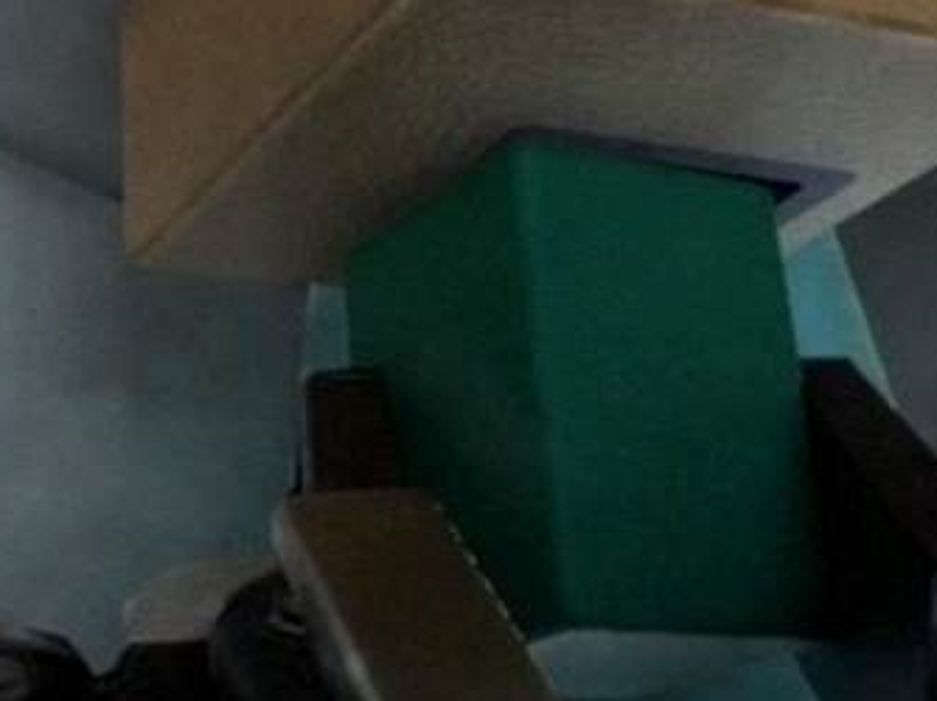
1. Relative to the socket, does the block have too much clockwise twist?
Yes.
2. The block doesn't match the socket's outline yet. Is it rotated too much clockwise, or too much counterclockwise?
It's rotated too much clockwise.
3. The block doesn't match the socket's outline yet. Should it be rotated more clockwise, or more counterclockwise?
It should be rotated more counterclockwise.
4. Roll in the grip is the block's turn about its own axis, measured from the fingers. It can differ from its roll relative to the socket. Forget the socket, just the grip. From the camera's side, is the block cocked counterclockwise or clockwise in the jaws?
clockwise
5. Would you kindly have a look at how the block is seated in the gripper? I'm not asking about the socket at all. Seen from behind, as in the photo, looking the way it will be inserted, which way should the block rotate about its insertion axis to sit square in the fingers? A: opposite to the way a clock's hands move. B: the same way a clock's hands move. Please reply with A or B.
A
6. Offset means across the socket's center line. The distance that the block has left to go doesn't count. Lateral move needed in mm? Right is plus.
3.2 mm
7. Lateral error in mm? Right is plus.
-3.2 mm
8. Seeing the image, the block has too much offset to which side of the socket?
The left
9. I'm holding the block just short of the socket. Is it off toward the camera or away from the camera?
It's off toward the camera.
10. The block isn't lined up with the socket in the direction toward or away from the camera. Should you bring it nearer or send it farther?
Farther
